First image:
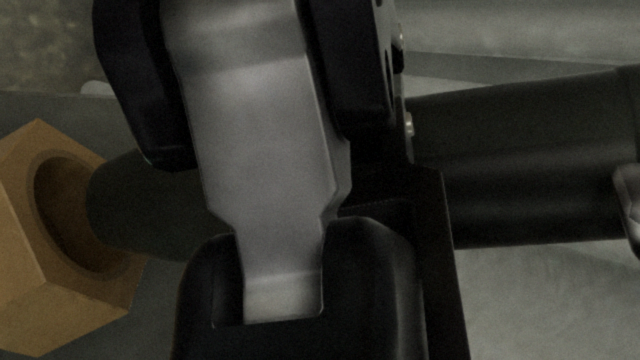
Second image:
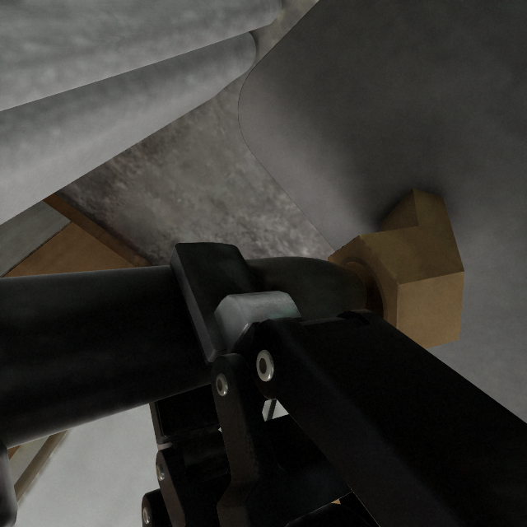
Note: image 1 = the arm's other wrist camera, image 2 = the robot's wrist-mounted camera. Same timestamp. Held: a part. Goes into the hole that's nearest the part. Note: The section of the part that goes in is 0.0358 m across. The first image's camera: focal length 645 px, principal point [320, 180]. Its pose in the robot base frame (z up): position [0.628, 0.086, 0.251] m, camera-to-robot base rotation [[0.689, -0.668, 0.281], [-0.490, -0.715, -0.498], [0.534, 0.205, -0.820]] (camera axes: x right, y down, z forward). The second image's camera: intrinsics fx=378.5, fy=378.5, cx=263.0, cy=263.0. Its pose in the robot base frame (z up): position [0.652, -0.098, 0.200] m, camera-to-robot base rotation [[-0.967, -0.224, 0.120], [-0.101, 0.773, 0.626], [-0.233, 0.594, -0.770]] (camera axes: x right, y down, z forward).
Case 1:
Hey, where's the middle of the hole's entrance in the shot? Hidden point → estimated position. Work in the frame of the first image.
[83, 213]
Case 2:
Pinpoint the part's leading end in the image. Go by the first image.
[108, 205]
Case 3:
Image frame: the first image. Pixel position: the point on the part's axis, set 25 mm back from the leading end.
[186, 197]
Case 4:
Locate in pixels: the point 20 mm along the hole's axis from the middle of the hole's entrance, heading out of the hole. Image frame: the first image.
[140, 183]
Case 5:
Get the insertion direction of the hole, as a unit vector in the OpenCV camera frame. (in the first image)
[-0.87, 0.44, 0.23]
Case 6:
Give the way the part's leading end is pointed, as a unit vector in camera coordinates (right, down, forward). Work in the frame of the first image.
[-0.96, 0.10, 0.27]
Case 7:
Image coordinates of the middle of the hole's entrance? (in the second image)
[357, 301]
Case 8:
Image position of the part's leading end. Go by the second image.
[345, 293]
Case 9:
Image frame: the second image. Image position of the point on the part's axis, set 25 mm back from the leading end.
[307, 301]
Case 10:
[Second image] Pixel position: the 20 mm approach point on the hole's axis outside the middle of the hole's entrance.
[319, 309]
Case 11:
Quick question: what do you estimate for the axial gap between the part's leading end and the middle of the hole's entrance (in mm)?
5.6
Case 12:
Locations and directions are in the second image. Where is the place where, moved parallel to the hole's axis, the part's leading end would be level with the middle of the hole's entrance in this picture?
[355, 291]
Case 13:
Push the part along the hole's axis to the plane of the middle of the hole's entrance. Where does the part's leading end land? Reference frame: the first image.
[93, 214]
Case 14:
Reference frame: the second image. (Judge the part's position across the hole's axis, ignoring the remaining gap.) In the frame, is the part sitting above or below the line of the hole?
Above
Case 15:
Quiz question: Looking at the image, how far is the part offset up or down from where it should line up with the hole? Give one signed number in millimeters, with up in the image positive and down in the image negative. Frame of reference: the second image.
+4.5 mm
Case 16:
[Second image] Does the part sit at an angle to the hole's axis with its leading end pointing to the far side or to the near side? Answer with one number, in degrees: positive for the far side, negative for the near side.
20
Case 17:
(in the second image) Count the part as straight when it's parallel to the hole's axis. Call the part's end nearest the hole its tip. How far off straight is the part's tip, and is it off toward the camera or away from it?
20°, away from the camera
